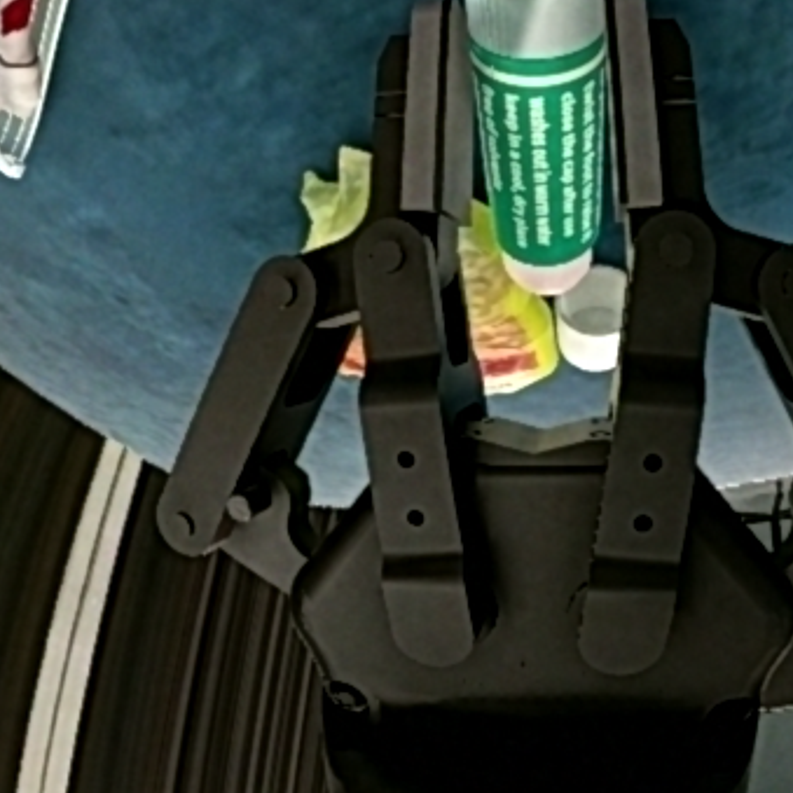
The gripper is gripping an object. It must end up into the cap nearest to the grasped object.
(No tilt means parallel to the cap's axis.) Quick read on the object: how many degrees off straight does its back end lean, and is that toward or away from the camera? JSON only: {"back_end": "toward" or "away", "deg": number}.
{"back_end": "away", "deg": 3}

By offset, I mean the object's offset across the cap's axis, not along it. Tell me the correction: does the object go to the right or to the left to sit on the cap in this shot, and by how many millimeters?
To the right, 14.2 millimeters

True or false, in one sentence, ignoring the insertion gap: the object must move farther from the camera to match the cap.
True, it must move farther from the camera.
